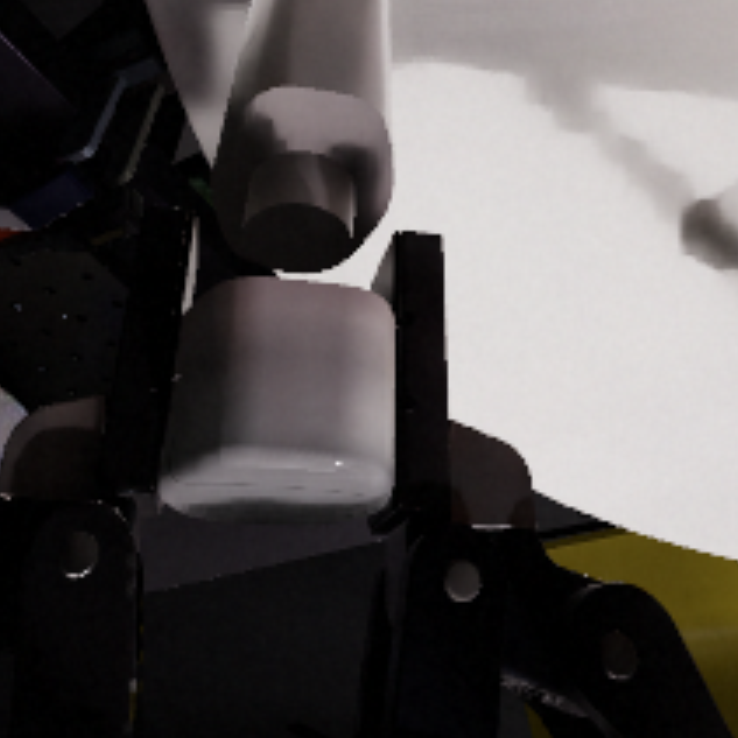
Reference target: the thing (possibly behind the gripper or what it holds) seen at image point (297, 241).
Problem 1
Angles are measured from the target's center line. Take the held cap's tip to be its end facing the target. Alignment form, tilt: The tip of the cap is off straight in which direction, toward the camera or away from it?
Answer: The tip is off straight by 15° toward the camera.
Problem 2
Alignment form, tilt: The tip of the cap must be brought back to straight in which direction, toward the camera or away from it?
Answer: The tip must be brought back 15° away from the camera.
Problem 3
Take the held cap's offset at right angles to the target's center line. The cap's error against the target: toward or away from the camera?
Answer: Toward
